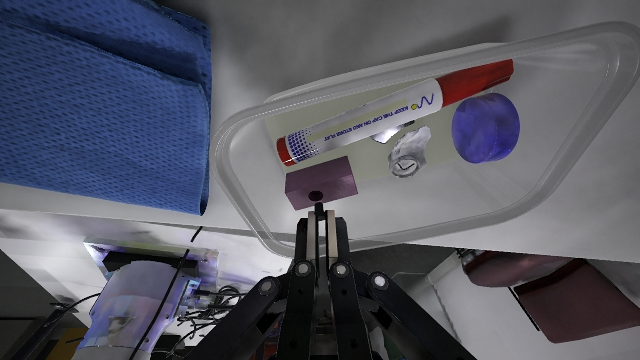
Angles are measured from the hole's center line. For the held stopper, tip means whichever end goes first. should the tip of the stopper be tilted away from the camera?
yes
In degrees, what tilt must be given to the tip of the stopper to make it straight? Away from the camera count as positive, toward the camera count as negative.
+17°
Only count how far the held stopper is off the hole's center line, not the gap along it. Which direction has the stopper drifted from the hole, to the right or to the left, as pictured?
It has drifted to the right.
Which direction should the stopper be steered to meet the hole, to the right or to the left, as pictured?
It should be steered to the left.
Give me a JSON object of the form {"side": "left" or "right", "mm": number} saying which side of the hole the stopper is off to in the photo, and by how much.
{"side": "right", "mm": 1.5}
